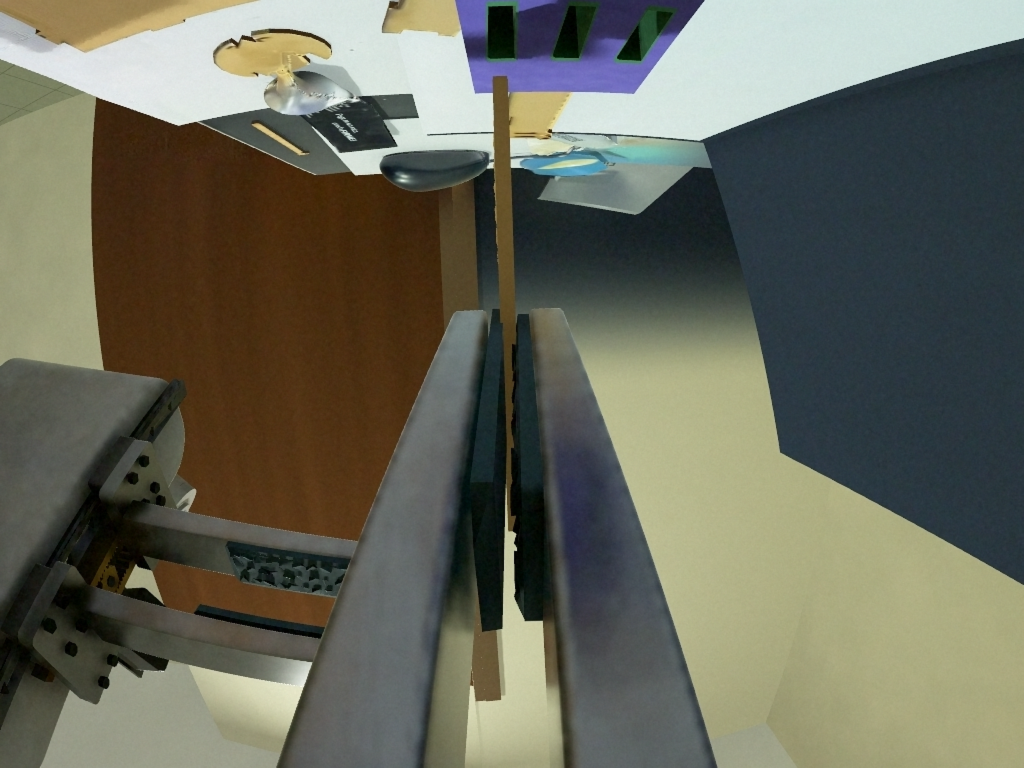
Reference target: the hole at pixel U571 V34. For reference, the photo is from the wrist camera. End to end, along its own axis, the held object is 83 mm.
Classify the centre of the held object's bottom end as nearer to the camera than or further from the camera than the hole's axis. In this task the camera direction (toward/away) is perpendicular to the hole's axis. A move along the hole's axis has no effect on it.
further
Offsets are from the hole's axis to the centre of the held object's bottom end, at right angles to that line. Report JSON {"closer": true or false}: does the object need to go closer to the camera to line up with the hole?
{"closer": true}
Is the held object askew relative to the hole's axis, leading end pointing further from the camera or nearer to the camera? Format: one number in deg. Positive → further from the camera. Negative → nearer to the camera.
-0.2
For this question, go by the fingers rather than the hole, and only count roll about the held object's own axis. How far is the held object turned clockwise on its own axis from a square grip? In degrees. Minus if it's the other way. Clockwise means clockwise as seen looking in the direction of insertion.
1.5
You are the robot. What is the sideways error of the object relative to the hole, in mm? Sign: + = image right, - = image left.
-13.3 mm
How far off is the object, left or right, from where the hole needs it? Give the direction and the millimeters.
13.3 mm left
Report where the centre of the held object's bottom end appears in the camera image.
(500, 85)
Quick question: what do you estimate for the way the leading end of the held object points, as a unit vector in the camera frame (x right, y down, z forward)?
[-0.03, -0.97, -0.22]
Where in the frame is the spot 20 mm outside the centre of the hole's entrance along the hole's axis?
(577, 136)
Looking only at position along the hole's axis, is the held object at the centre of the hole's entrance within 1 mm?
no
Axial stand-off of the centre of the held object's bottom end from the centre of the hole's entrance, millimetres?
8.8 mm
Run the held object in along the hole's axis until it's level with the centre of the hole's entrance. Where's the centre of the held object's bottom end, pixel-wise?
(498, 43)
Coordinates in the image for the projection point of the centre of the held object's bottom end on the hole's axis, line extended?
(574, 77)
